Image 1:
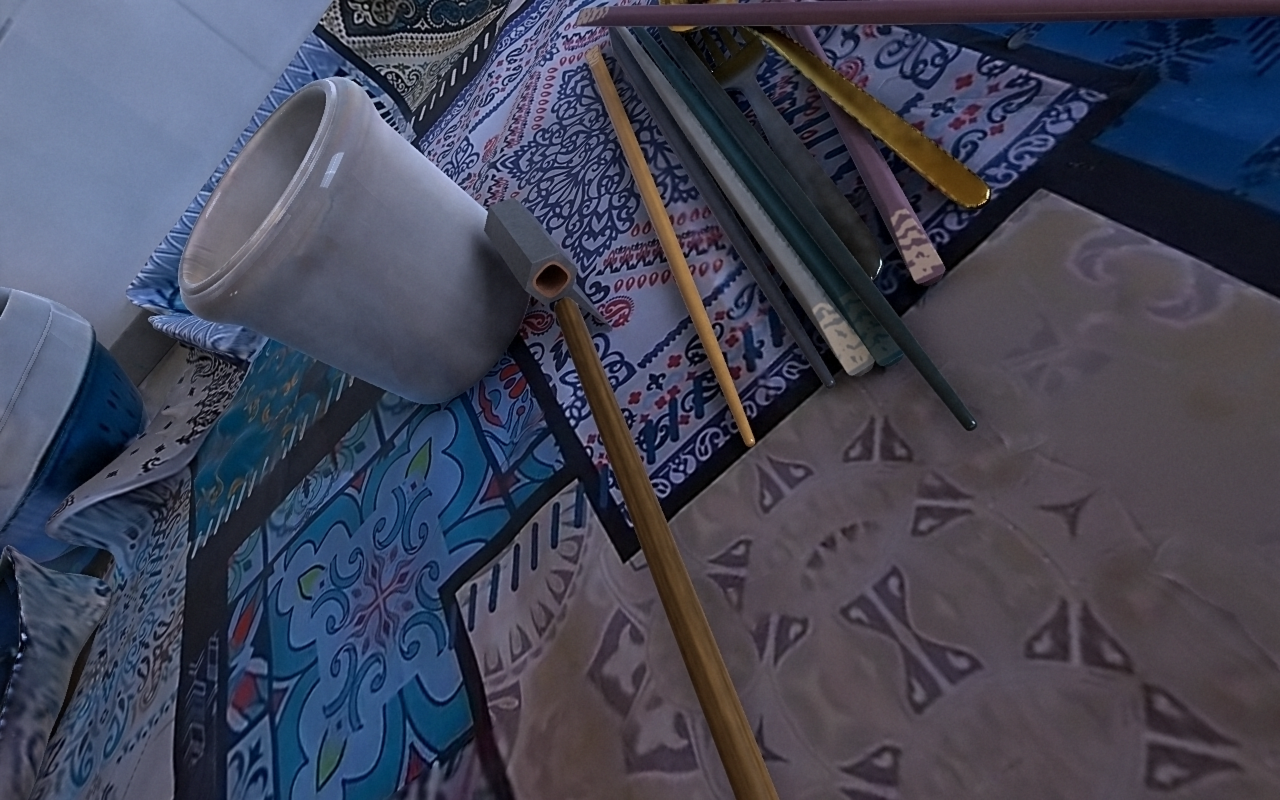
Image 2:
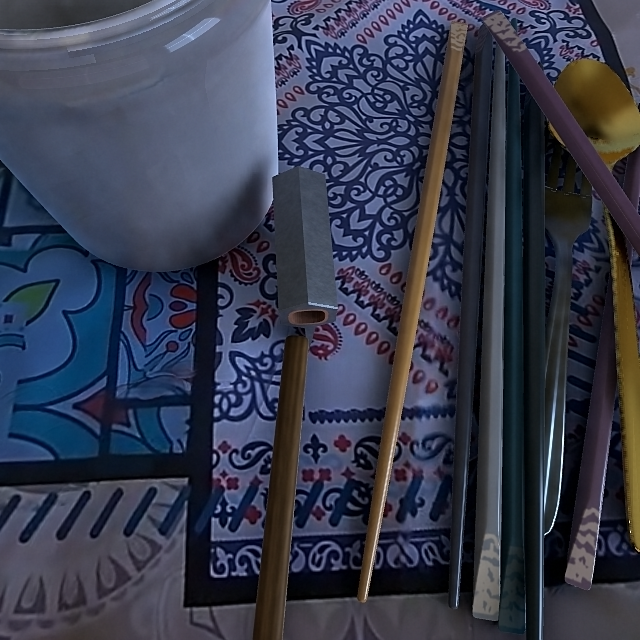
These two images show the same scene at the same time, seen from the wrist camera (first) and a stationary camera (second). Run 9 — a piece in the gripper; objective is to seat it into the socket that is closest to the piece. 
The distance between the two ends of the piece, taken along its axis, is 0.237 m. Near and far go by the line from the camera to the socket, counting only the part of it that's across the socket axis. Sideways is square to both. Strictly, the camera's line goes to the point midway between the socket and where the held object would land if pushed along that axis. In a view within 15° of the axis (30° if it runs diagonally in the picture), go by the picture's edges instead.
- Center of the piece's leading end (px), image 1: (565, 306)
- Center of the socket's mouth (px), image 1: (551, 279)
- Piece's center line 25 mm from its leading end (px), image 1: (583, 352)
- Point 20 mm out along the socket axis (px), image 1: (575, 311)
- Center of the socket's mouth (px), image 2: (308, 317)
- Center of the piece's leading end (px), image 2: (297, 339)
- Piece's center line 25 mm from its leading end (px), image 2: (289, 422)
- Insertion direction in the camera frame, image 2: [-0.07, -0.93, 0.36]
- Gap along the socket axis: 3.4 mm
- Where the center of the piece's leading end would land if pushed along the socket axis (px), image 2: (296, 328)
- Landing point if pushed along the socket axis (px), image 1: (561, 301)

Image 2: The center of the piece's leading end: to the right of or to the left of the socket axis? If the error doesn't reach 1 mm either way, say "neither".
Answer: Left

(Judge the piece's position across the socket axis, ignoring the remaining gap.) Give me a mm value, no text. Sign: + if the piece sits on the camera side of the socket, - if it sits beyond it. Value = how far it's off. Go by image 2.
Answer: -8.4

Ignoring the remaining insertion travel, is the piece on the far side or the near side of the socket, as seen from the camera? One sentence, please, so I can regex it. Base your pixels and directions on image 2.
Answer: It is on the far side.

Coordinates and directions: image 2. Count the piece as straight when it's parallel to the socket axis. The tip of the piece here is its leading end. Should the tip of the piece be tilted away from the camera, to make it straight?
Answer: No

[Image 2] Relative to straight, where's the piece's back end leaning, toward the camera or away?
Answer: It's leaning toward the camera.

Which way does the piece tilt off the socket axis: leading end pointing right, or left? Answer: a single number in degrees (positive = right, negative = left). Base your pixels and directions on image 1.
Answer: 9
